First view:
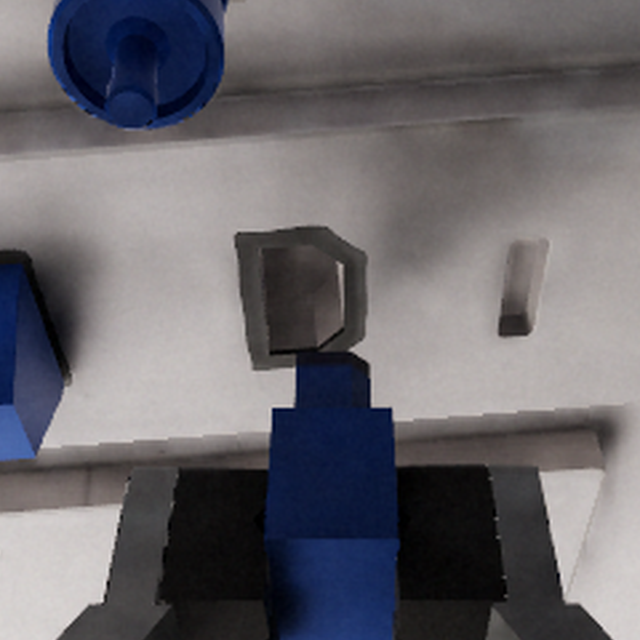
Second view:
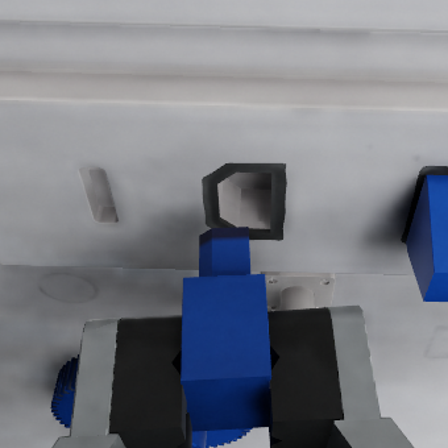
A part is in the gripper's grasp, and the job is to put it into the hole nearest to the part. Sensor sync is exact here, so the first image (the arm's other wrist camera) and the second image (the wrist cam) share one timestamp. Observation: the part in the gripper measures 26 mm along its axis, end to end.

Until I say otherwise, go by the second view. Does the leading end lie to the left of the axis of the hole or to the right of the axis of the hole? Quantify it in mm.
left, 2.8 mm
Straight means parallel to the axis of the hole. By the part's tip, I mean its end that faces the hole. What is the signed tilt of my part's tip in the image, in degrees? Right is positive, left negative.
-4.9°
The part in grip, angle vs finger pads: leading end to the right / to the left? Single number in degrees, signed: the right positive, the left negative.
0.0
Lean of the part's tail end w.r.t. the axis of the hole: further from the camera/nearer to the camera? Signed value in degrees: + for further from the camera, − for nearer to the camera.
1.0
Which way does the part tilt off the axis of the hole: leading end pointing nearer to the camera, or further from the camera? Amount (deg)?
nearer, 1.0°
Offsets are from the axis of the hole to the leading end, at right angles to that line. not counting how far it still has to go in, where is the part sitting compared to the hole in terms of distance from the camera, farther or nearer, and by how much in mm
nearer, 2.9 mm
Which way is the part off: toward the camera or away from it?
Toward the camera, 2.9 mm.
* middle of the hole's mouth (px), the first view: (304, 303)
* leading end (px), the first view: (334, 400)
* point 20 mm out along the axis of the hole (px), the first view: (314, 429)
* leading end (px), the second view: (225, 254)
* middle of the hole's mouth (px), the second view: (244, 203)
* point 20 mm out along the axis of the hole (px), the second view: (239, 297)
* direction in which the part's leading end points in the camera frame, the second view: [-0.07, -0.77, 0.64]
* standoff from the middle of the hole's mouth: 13.5 mm
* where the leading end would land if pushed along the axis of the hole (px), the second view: (230, 193)
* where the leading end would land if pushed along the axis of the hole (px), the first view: (326, 318)
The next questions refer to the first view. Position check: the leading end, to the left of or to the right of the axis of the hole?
right
